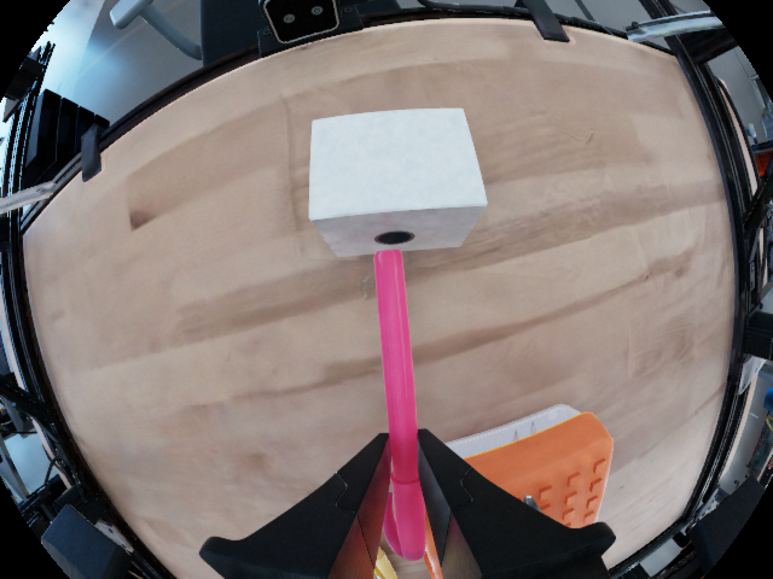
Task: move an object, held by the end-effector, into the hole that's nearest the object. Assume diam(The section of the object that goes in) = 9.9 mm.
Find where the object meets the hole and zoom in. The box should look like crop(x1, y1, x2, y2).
crop(280, 190, 460, 370)
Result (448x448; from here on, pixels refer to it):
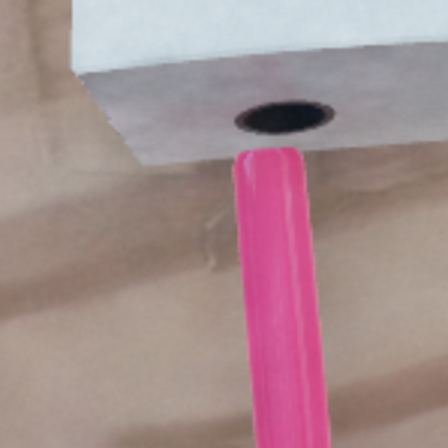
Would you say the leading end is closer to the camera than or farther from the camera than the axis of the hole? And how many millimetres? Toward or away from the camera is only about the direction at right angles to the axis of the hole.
6 mm closer
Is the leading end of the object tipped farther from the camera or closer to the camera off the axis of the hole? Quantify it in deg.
11° closer
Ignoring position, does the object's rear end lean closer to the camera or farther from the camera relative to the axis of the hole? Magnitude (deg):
11° farther
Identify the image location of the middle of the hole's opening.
(284, 118)
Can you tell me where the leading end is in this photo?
(267, 151)
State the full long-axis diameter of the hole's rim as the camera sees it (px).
83
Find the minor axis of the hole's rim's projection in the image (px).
27
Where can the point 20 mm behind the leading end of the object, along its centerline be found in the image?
(280, 300)
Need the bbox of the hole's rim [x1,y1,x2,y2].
[243, 103, 326, 132]
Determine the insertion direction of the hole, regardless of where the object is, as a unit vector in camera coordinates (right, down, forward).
[-0.08, -0.98, 0.17]
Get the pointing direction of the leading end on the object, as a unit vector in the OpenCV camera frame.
[-0.09, -1.00, -0.02]
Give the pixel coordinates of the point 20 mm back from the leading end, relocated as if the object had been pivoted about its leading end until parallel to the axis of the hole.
(279, 300)
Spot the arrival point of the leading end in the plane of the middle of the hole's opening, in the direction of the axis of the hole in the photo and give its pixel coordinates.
(263, 105)
